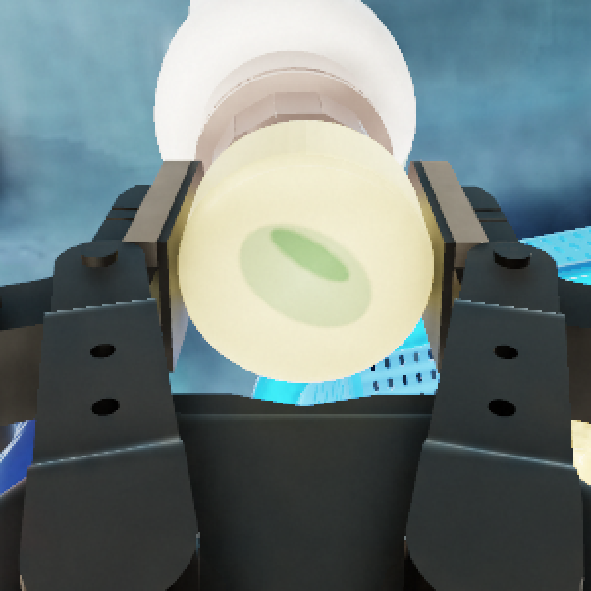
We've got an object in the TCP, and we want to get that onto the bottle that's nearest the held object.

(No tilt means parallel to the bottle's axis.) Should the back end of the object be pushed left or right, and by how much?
Right, 4°
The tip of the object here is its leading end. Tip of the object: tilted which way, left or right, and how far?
4° to the right
